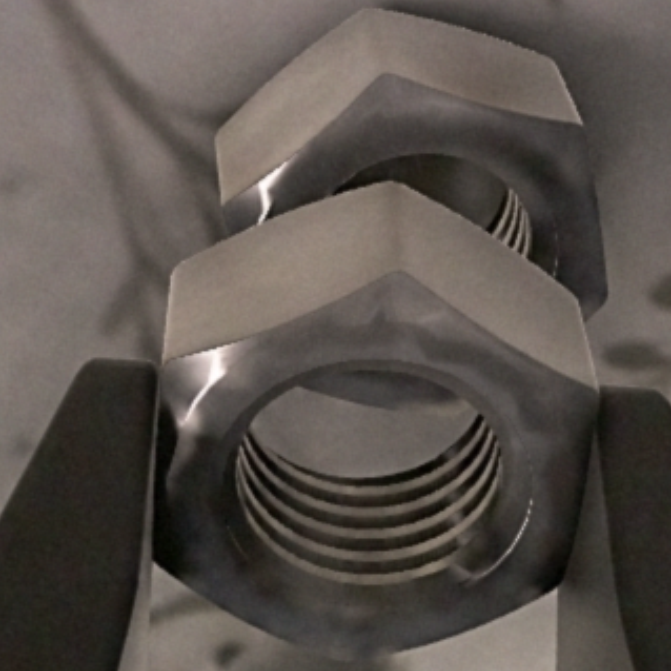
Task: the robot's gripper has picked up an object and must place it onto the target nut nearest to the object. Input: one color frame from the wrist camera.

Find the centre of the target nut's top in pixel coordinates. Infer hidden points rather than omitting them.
[422, 265]

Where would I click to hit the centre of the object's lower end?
[363, 367]

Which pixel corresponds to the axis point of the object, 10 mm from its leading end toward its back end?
[369, 470]

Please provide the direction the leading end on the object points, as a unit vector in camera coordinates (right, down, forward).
[-0.03, -0.53, 0.85]

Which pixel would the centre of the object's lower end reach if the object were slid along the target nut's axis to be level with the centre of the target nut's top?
[345, 275]

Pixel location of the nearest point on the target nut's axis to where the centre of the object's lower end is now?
[447, 356]

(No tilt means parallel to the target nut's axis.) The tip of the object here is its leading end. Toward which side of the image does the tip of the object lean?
Right

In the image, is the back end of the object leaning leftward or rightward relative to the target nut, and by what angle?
Leftward, 4.5°

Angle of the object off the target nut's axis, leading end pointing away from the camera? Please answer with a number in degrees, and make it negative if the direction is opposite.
1.9

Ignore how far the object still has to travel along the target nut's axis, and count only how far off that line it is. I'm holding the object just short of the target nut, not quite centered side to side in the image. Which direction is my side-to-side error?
Leftward.

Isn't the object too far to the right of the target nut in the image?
No
